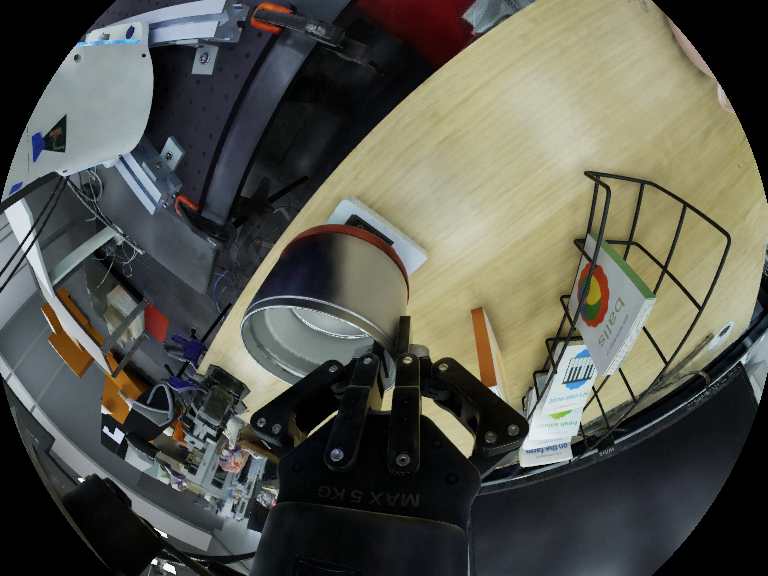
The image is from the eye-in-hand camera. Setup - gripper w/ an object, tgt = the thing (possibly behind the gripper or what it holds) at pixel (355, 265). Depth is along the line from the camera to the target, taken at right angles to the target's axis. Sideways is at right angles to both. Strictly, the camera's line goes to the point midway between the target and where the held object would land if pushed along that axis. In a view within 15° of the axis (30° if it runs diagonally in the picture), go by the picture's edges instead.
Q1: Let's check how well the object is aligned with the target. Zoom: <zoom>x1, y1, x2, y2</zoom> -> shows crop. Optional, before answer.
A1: <zoom>200, 160, 480, 440</zoom>
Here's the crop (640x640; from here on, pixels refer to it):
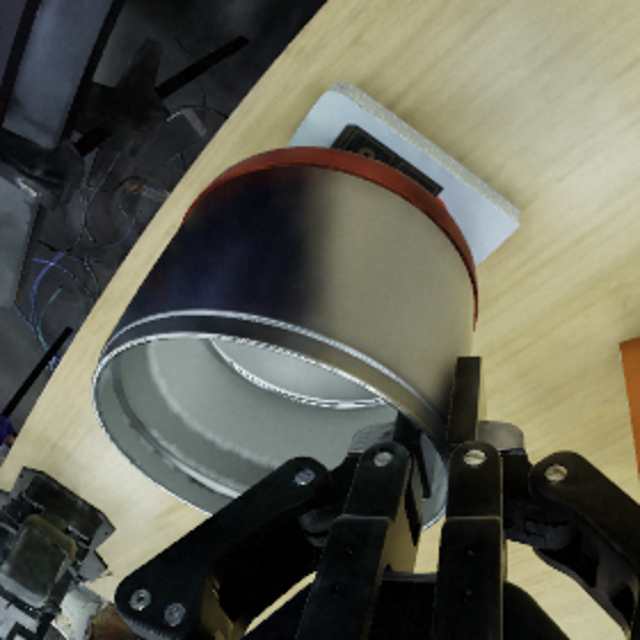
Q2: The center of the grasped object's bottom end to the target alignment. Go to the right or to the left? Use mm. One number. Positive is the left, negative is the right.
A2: -4.3
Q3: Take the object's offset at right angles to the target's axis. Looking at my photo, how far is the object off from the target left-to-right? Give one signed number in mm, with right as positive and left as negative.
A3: -4.3 mm
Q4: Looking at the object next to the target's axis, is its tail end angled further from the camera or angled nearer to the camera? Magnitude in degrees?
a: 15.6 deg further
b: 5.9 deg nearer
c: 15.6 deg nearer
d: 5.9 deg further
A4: d
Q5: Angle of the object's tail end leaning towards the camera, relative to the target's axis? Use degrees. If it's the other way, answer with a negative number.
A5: -5.9
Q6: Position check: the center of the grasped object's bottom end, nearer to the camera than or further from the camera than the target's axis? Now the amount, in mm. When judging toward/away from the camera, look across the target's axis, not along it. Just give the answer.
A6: 4.4 mm further
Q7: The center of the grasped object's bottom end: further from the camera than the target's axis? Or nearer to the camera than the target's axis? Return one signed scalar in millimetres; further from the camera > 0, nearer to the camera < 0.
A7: 4.4
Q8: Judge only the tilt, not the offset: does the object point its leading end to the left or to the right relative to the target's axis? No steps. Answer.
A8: Left
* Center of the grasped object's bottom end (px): (328, 272)
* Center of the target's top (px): (354, 241)
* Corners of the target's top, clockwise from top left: (329, 82), (521, 225), (375, 364), (213, 257)
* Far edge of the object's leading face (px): (293, 355)
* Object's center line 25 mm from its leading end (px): (312, 319)
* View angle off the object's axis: 44.2 deg
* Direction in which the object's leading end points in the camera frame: [0.13, -0.68, 0.72]
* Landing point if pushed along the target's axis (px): (341, 245)
